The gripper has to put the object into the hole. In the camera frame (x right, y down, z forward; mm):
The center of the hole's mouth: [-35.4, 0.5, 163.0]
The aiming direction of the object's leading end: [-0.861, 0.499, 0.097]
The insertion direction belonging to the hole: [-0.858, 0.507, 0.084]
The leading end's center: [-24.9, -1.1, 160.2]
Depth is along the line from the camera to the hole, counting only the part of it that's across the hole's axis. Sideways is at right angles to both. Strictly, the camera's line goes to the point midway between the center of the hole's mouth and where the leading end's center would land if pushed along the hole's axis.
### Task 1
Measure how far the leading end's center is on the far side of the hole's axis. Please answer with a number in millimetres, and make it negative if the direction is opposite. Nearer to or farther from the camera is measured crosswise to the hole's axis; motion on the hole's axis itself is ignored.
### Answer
-2.3
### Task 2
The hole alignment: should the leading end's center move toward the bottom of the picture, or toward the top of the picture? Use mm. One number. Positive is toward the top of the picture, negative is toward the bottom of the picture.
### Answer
3.8
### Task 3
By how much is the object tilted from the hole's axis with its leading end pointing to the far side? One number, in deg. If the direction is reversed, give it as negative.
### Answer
0.8
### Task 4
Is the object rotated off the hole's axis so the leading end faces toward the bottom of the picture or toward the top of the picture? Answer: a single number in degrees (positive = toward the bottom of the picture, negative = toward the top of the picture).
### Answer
-0.5
